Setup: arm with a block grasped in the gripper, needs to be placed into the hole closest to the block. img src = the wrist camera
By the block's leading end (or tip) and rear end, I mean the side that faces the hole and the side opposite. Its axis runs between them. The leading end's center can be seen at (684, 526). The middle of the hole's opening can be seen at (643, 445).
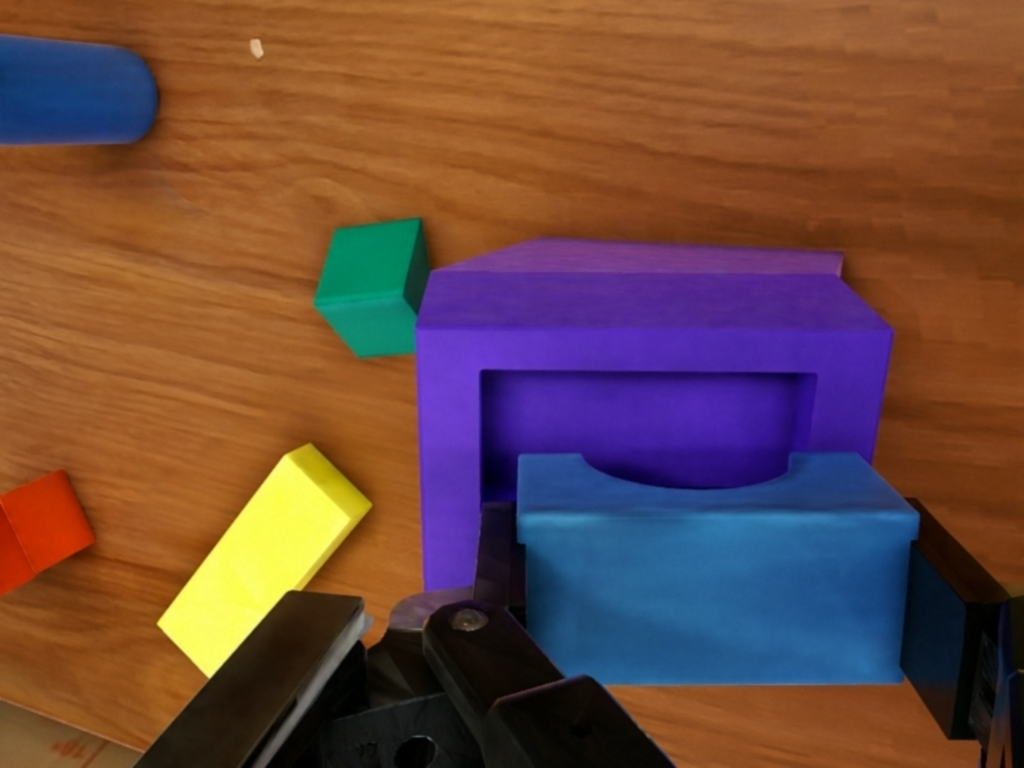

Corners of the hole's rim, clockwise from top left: (478, 369), (818, 371), (798, 517), (479, 514)
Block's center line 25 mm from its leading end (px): (709, 589)
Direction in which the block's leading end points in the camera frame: [0.01, -0.25, 0.97]
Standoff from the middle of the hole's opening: 11 mm
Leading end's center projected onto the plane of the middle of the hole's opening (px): (675, 497)
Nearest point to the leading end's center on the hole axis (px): (651, 473)
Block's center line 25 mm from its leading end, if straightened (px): (709, 609)

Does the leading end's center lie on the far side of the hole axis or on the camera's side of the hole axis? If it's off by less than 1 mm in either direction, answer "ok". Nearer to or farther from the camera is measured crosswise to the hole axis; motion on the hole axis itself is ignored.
Far side

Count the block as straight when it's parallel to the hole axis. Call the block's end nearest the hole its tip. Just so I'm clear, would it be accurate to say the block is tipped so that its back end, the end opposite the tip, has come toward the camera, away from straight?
Yes

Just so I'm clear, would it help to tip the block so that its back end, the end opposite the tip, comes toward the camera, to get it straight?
No

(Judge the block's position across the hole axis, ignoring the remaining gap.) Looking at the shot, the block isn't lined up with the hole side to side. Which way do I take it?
Left

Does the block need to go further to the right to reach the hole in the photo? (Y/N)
N

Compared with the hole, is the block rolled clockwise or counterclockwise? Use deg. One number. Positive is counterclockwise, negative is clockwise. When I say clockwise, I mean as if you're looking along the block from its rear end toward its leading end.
1
